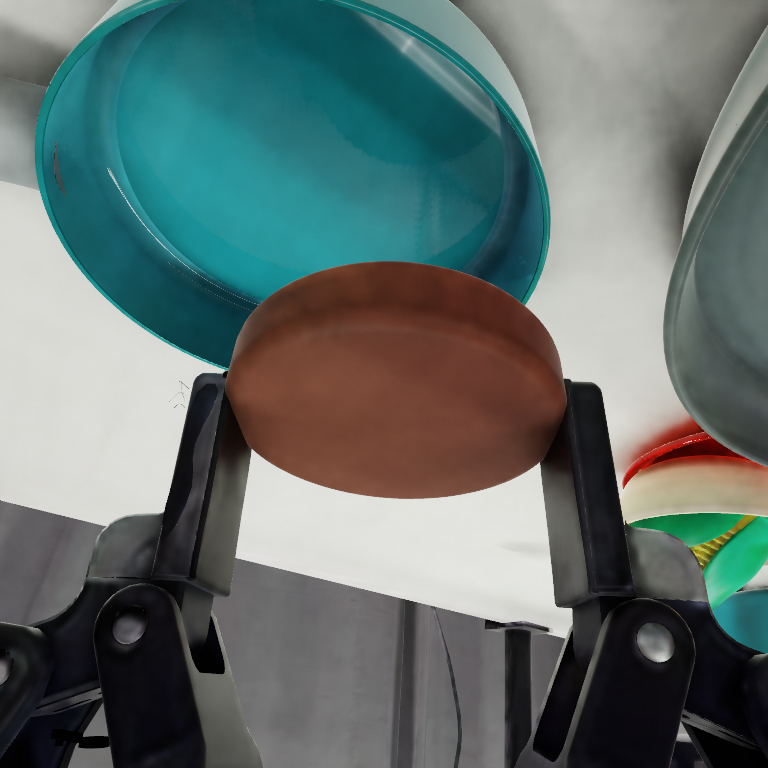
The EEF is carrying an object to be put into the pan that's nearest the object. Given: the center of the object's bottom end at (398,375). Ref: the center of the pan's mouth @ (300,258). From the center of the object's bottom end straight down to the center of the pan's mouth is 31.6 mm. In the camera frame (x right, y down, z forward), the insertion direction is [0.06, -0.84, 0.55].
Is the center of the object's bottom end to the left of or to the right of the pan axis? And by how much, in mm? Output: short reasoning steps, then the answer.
Leading end at (398,375), pan at (300,258)
Gap along the axis ≈ 31.6 mm
Pushed straight in, it lands at (404,264)
Its miss has a component of 104.4 px to the right
Scale that way ≈ 4.27 px/mm
Offset = 104.4 / 4.27 = 24.4 mm
Answer: 24.4 mm right
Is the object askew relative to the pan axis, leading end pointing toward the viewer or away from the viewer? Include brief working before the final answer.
Leading end at (398,375)
10 mm back along its center line: (396,417)
If it were straight, that would be at (396,418)
The difference has a component of 0.9 px toward the viewer
At about 2.63 px/mm, that's 0.9 / 2.63 = 0.3 mm
Its back end leans asin(0.3 / 10) = 2° that way, so its leading end points away from the viewer
Answer: Away
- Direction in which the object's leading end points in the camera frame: [0.06, -0.82, 0.58]
